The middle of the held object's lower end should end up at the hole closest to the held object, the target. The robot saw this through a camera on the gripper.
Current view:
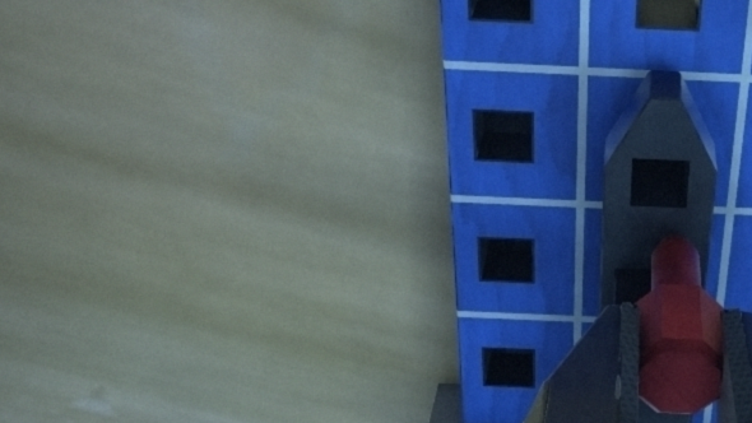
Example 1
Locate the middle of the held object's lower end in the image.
[674, 246]

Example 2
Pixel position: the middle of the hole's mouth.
[659, 183]

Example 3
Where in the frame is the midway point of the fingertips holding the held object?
[679, 318]

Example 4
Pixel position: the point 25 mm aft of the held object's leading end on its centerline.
[679, 370]

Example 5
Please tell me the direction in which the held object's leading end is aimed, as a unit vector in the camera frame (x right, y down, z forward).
[0.01, -0.46, 0.89]

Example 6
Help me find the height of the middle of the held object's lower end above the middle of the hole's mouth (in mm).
1.5 mm

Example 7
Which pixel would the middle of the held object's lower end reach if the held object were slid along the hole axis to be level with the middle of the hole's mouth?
[674, 239]

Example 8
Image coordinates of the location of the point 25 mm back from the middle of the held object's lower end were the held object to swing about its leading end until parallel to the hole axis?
[679, 379]

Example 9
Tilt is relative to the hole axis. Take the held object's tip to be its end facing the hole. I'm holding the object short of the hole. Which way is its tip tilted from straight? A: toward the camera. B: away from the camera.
B

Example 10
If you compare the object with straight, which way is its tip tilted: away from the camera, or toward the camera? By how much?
Away from the camera, 3 degrees

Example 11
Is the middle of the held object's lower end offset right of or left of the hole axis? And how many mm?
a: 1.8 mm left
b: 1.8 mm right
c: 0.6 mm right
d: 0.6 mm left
b

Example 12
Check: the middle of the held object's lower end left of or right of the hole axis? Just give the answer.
right

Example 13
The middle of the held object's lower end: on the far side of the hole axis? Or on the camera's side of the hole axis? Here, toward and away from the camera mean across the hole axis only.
far side

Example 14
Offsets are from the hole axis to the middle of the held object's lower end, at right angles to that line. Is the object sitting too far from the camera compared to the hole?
Yes
